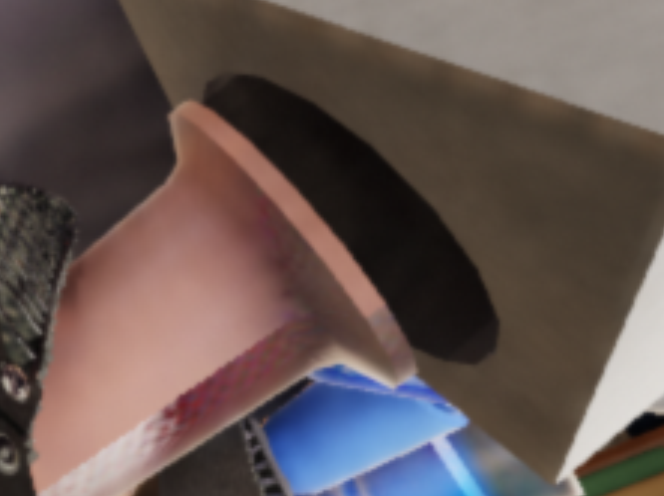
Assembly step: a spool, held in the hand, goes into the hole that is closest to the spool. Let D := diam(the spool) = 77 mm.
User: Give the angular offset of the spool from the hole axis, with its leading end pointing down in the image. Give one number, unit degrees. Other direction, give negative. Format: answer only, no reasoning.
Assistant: 4
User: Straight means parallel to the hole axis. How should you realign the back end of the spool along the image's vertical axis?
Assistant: Tilt it down
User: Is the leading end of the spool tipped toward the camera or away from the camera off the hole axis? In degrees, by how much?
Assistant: Toward, 6°
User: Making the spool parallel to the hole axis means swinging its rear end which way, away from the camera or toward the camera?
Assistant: Toward
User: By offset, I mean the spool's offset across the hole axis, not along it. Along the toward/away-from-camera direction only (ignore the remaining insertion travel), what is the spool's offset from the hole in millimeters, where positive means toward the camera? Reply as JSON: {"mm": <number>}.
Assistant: {"mm": -8}
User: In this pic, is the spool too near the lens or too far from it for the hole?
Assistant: Too far
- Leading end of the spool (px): (286, 236)
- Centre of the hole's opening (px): (324, 221)
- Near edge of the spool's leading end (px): (312, 208)
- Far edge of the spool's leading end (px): (271, 251)
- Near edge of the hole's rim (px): (394, 166)
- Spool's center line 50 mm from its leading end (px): (116, 363)
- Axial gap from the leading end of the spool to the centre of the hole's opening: 0.006 m
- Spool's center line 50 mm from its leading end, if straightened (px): (121, 376)
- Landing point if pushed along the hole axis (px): (306, 219)
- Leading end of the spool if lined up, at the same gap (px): (303, 239)
